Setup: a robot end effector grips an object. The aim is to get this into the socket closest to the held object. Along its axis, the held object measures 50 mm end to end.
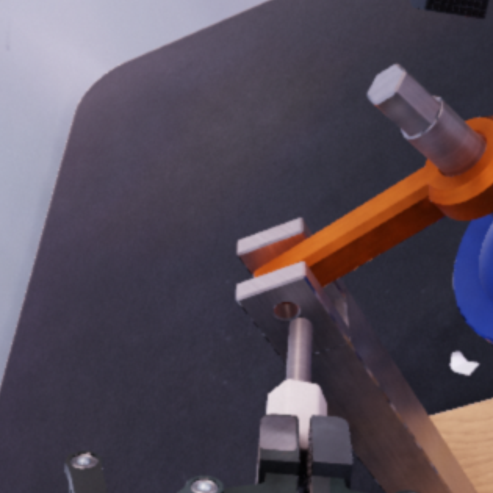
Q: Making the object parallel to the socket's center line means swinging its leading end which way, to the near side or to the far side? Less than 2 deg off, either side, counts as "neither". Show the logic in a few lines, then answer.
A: Leading end at (301, 324)
30 mm back along its center line: (297, 404)
If it were straight, that would be at (304, 420)
The difference has a component of 13.9 px to the near side
At about 2.46 px/mm, that's 13.9 / 2.46 = 5.7 mm
Its rear end leans asin(5.7 / 30) = 11° that way, so its leading end points to the far side
Final answer: near side
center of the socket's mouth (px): (286, 311)
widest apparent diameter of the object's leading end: 23 px
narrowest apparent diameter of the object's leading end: 18 px
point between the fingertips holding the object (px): (300, 445)
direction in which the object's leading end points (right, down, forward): [0.07, -0.56, 0.82]
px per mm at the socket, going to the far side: 2.5
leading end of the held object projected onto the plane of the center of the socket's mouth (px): (300, 315)
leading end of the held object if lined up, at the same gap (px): (286, 320)
